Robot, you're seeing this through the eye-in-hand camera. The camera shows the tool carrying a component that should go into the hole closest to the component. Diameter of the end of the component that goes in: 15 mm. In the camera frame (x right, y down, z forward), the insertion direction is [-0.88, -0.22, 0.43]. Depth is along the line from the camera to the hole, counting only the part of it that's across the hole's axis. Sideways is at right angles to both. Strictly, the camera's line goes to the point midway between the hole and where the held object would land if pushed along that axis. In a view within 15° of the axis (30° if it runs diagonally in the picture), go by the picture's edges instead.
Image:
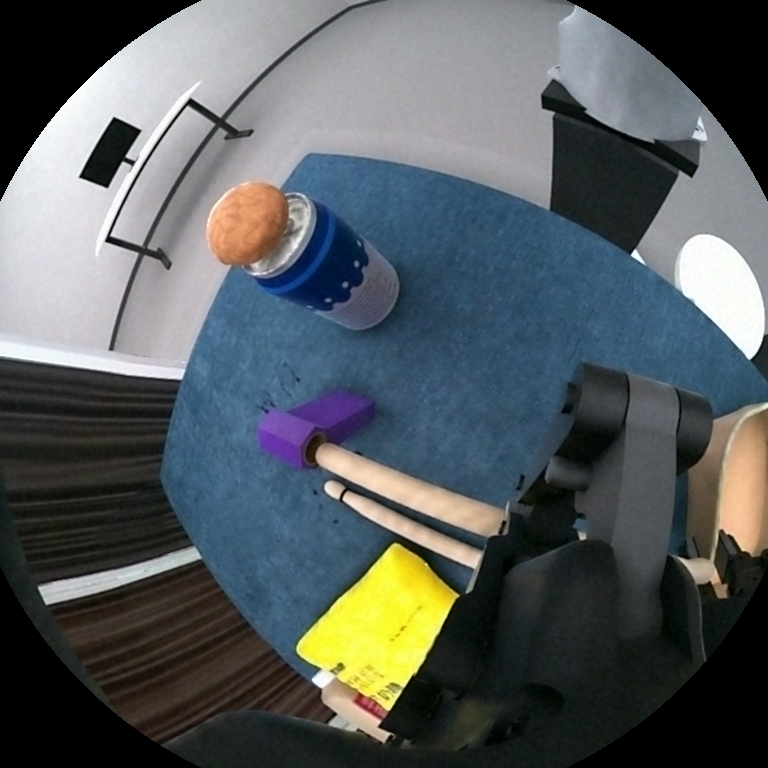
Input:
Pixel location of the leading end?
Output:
(320, 452)
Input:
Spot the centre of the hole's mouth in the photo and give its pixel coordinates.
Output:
(315, 448)
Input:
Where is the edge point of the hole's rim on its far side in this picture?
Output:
(323, 452)
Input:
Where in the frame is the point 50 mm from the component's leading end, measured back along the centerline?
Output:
(390, 484)
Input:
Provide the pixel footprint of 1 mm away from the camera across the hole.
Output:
0.9
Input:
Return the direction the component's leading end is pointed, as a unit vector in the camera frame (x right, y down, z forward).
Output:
[-0.84, -0.21, 0.51]
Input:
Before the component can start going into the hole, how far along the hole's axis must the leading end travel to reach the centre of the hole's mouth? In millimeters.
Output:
1.7 mm
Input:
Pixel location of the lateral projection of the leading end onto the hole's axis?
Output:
(317, 449)
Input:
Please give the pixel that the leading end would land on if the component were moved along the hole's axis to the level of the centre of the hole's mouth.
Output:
(318, 451)
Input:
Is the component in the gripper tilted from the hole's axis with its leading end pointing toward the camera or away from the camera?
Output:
away
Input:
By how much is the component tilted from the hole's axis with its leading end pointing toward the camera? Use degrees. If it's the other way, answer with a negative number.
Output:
-4.9
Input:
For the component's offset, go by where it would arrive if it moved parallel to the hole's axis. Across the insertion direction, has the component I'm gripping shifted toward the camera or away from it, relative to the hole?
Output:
It has shifted away from the camera.
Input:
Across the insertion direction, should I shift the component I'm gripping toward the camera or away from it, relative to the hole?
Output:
I should shift it toward the camera.
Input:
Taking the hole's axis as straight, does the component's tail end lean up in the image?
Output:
no
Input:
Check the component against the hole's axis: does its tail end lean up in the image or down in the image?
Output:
down
